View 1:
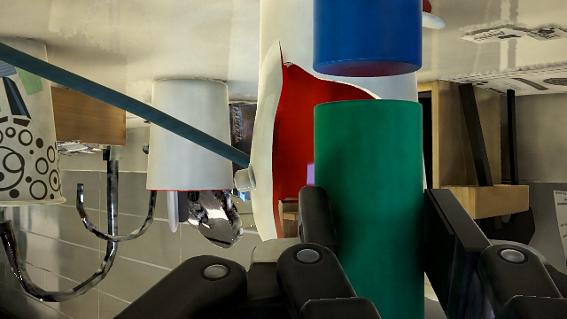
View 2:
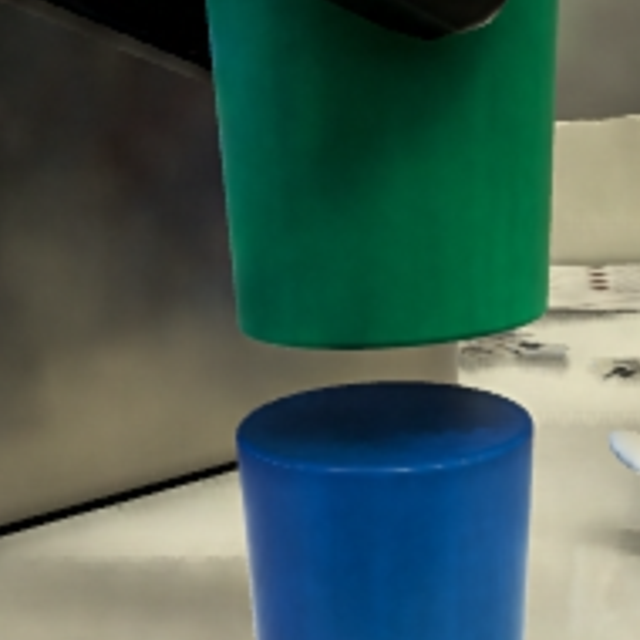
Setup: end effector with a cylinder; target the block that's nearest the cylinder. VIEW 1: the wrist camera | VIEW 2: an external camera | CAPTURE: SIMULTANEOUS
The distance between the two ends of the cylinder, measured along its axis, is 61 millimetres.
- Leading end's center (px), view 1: (367, 105)
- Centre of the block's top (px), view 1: (366, 69)
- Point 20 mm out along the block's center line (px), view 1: (366, 142)
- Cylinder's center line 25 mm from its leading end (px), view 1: (368, 195)
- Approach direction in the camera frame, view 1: [0.01, -1.00, 0.01]
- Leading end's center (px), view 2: (388, 319)
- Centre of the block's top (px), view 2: (380, 416)
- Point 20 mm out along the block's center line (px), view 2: (375, 209)
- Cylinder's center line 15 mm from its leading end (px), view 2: (383, 156)
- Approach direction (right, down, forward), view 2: [0.08, 0.93, 0.35]
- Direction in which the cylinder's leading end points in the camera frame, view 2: [0.09, 0.94, 0.34]
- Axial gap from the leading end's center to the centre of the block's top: 9.5 mm
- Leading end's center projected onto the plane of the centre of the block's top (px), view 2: (390, 412)
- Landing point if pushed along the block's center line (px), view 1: (367, 70)

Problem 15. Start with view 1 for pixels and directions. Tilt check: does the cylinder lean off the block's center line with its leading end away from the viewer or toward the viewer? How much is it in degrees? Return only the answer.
0 degrees

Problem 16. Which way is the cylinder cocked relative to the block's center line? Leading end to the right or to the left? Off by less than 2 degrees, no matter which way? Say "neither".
neither

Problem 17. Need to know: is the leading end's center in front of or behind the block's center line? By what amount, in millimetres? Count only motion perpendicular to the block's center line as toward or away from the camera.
1.7 mm behind

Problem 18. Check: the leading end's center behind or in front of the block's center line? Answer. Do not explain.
Behind

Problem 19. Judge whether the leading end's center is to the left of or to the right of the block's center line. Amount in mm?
0.2 mm right
